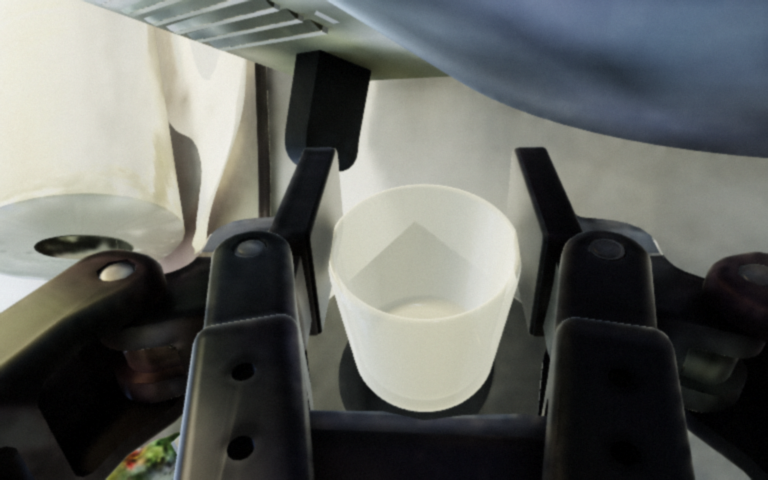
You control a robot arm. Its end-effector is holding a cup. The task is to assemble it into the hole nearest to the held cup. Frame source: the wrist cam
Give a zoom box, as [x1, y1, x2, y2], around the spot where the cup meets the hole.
[280, 150, 610, 480]
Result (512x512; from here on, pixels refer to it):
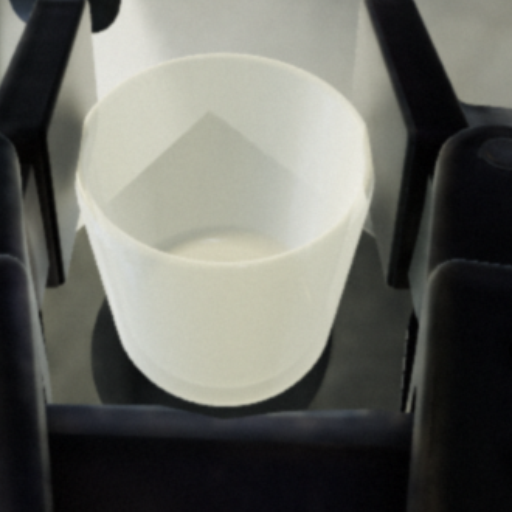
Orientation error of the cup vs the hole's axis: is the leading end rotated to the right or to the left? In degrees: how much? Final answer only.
left, 14 degrees
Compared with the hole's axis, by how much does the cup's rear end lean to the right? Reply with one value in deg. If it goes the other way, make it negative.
14
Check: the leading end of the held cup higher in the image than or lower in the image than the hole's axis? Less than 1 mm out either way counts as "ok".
ok
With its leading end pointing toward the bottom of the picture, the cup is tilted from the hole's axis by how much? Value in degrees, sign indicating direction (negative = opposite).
10
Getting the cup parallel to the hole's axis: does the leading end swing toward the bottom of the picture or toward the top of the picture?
up
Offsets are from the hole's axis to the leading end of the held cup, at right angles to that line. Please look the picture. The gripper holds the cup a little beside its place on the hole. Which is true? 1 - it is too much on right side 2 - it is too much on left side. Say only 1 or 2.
1
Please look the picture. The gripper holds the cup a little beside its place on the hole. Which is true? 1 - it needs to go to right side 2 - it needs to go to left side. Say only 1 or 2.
2
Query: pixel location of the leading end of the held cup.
(222,316)
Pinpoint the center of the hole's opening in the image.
(207,335)
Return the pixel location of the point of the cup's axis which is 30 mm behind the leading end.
(222,191)
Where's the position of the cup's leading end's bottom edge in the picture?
(226,411)
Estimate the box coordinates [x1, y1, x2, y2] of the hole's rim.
[91, 226, 331, 463]
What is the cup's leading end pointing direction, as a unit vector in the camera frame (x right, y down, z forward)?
[0.05, 0.71, 0.71]
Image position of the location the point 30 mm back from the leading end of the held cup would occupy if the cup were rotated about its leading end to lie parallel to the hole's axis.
(168,227)
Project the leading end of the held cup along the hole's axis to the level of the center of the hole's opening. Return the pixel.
(230,330)
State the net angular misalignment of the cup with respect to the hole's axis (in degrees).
17 degrees
